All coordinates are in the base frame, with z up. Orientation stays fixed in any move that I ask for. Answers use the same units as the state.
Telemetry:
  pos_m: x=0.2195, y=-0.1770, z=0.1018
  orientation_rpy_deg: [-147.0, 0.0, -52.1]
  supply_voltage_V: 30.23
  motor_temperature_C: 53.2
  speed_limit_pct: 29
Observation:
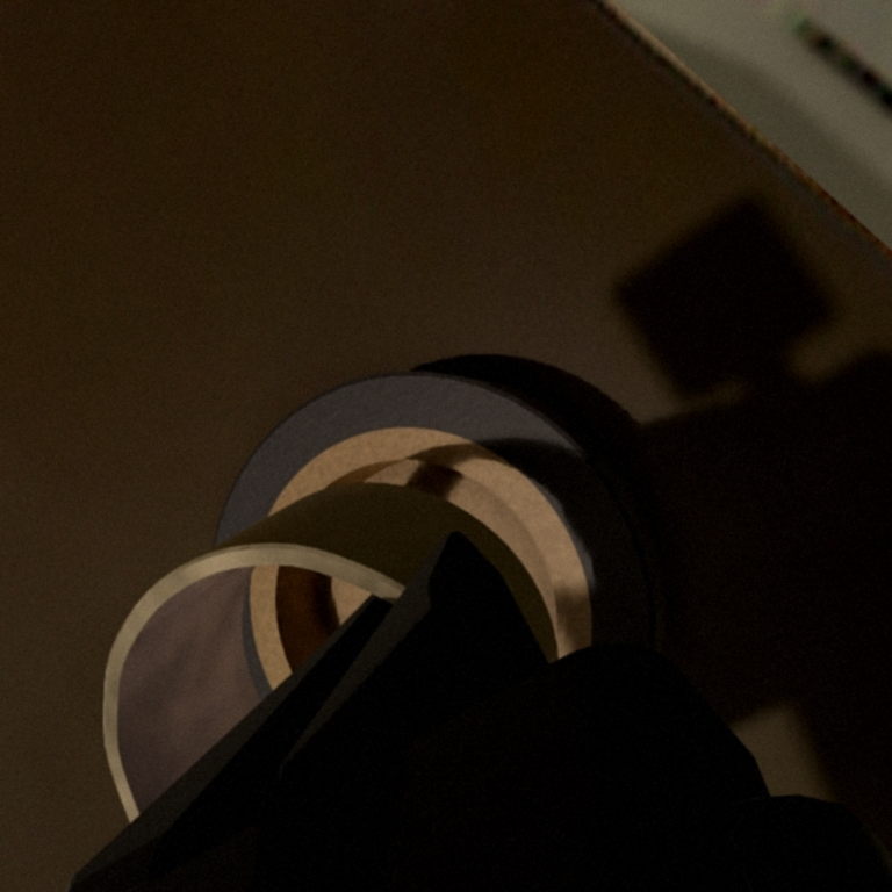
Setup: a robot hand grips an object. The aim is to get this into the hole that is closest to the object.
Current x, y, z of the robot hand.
x=0.2195, y=-0.1770, z=0.1018
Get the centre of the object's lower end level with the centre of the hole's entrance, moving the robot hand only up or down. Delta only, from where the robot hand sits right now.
x=0.0000, y=0.0000, z=-0.0337
